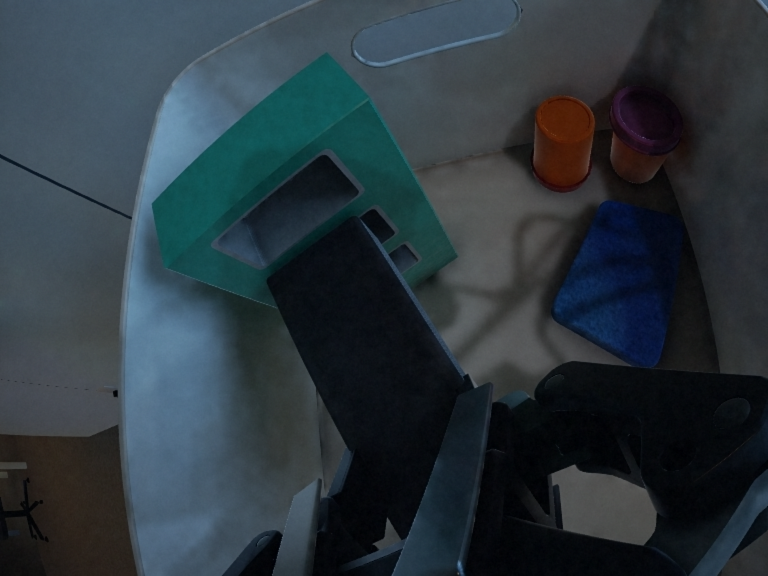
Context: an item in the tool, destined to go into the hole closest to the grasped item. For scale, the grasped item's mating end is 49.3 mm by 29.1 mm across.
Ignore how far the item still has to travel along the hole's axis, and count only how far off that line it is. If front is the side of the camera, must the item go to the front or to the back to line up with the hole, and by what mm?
To the back, 7.7 mm.

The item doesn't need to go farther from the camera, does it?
Yes, it does.

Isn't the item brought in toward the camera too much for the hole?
Yes

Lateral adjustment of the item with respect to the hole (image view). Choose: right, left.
Right

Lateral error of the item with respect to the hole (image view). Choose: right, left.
Left

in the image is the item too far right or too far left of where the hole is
too far left

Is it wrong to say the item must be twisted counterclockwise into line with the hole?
No
